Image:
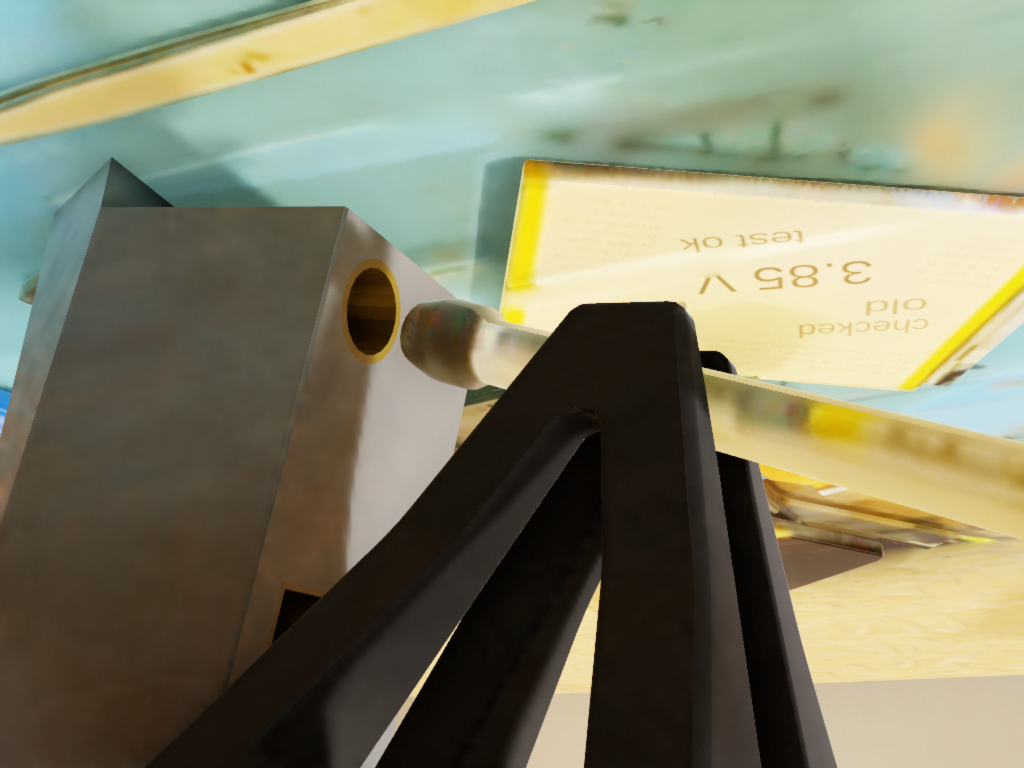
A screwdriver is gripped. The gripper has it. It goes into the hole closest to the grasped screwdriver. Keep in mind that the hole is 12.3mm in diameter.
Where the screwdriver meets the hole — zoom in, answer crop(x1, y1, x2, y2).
crop(330, 110, 680, 460)
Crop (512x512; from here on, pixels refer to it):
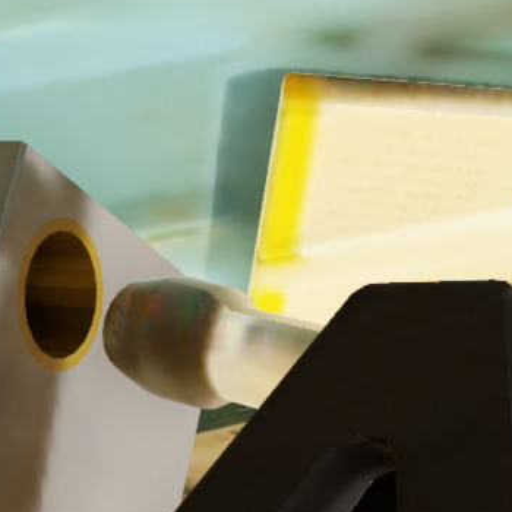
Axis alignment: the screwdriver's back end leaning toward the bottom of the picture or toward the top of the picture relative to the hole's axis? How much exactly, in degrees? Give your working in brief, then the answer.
Leading end at (138, 327)
10 mm back along its center line: (213, 347)
If it were straight, that would be at (233, 332)
The difference has a component of 14.9 px toward the bottom of the picture
At about 11.09 px/mm, that's 14.9 / 11.09 = 1.3 mm
Its back end leans asin(1.3 / 10) = 7° that way, so its leading end points toward the top of the picture
So: Down, 7°
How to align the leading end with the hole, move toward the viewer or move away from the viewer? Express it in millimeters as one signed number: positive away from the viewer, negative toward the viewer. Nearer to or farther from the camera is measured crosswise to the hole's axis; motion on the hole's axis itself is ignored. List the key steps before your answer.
Leading end at (138, 327), hole at (61, 294)
Gap along the axis ≈ 8.9 mm
Pushed straight in, it lands at (59, 322)
Its miss has a component of 1.6 px toward the viewer
Scale that way ≈ 5.84 px/mm
Offset = 1.6 / 5.84 = 0.3 mm
So: 0.3
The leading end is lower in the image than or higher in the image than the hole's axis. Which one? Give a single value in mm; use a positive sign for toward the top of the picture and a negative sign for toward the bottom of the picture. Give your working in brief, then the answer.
Leading end at (138, 327), hole at (61, 294)
Gap along the axis ≈ 8.9 mm
Pushed straight in, it lands at (59, 322)
Its miss has a component of 28.2 px toward the bottom of the picture
Scale that way ≈ 10.4 px/mm
Offset = 28.2 / 10.4 = 2.7 mm
So: -2.7
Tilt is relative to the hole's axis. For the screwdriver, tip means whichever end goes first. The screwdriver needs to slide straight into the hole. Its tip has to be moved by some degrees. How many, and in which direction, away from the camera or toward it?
16 degrees, toward the camera.
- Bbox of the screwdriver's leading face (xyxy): [99, 276, 176, 377]
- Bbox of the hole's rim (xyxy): [24, 230, 96, 358]
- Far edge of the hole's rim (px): (96, 297)
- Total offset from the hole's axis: 2.7 mm
